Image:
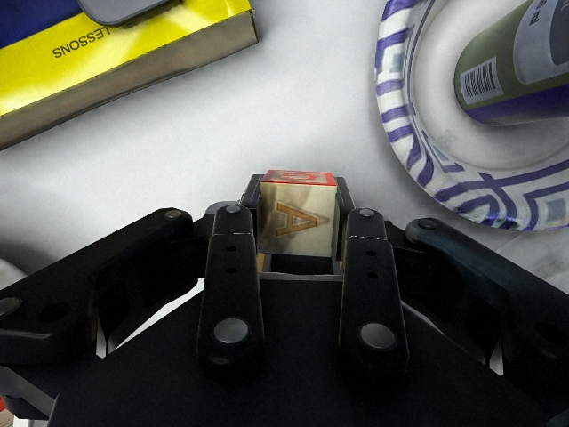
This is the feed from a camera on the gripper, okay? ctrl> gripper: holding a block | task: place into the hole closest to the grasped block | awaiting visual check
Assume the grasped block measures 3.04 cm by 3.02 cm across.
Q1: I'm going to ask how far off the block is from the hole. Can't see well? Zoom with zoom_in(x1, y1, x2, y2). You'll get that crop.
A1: zoom_in(190, 150, 410, 370)
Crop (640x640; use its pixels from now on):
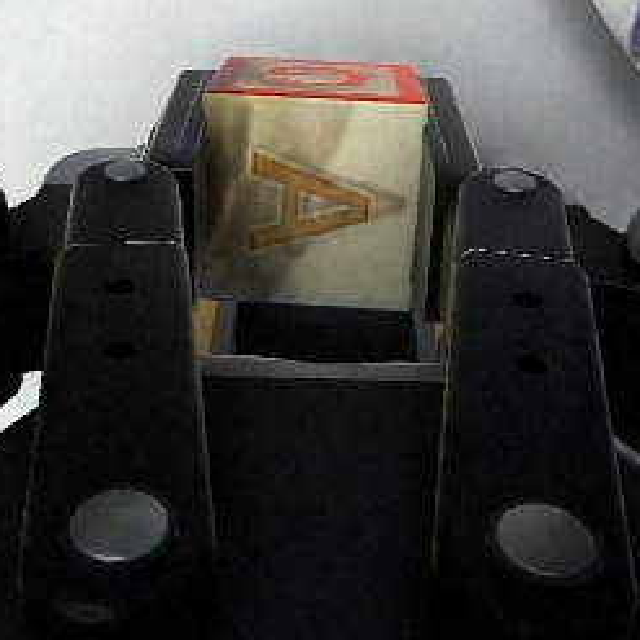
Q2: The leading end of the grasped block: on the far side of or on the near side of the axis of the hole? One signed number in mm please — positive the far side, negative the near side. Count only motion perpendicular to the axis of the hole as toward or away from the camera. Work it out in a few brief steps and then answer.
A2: Leading end at (307, 268), hole at (324, 360)
Gap along the axis ≈ 16.8 mm
Pushed straight in, it lands at (300, 349)
Its miss has a component of 8.5 px to the far side
Scale that way ≈ 4.1 px/mm
Offset = 8.5 / 4.1 = 2.1 mm
Answer: 2.1
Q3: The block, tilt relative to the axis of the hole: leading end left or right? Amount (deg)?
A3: 1° right
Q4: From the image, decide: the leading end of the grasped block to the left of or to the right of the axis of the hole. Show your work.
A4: Leading end at (307, 268), hole at (324, 360)
Gap along the axis ≈ 16.8 mm
Pushed straight in, it lands at (300, 349)
Its miss has a component of 24.1 px left
Scale that way ≈ 6.08 px/mm
Offset = 24.1 / 6.08 = 4.0 mm
Answer: Left
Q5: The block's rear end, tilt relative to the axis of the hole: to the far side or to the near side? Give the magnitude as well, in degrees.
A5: 15° to the far side
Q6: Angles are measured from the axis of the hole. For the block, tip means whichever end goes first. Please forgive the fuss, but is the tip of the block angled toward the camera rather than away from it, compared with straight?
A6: Yes
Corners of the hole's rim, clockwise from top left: (237, 295), (413, 306), (427, 437), (220, 423)
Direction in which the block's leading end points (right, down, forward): [-0.04, 0.96, 0.29]
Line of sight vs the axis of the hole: 48°
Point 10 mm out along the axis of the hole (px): (328, 312)
